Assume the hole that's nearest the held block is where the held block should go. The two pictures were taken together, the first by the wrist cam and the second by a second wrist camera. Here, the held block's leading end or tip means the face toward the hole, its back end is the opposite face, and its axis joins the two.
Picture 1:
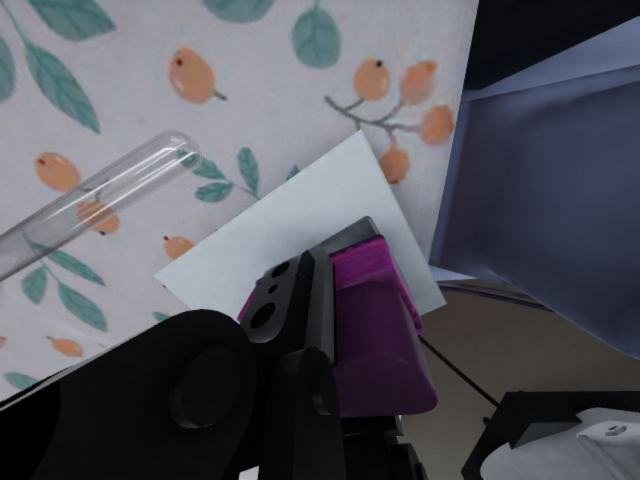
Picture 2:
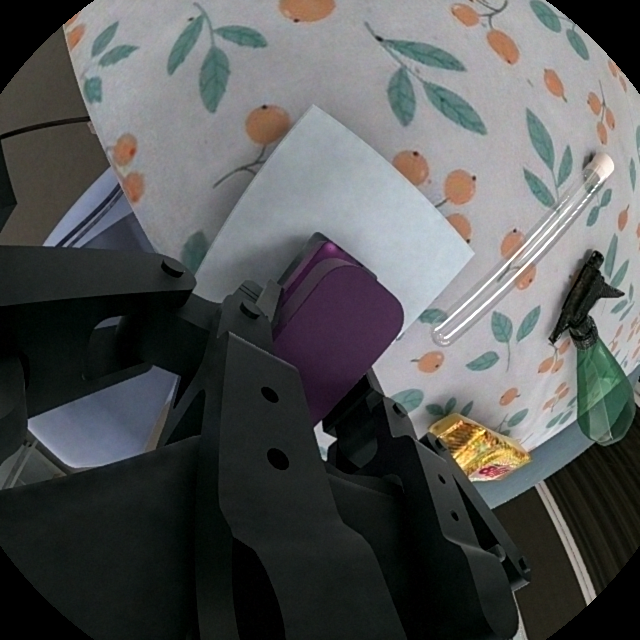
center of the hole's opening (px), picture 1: (326, 277)
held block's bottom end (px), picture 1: (327, 287)
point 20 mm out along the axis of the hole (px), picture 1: (328, 304)
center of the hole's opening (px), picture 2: (303, 311)
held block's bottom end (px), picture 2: (303, 322)
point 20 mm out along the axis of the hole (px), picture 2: (303, 335)
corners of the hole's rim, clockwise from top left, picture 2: (316, 229), (379, 277), (293, 374), (235, 342)
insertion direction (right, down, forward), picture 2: [-0.07, -0.49, 0.87]
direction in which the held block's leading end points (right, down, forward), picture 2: [-0.13, -0.31, 0.94]
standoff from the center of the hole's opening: 9 mm
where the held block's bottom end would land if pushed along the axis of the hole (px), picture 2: (302, 312)
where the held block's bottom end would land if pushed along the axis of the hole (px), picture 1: (327, 276)

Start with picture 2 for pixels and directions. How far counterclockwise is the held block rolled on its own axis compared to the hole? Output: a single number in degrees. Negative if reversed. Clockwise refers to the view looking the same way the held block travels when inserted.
-2

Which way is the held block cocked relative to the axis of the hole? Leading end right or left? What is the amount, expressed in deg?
4° left

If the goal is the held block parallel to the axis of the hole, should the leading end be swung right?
yes

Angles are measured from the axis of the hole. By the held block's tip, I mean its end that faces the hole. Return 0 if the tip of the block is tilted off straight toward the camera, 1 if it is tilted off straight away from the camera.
1

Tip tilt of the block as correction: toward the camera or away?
As correction, the tip should be tilted 11° toward the camera.
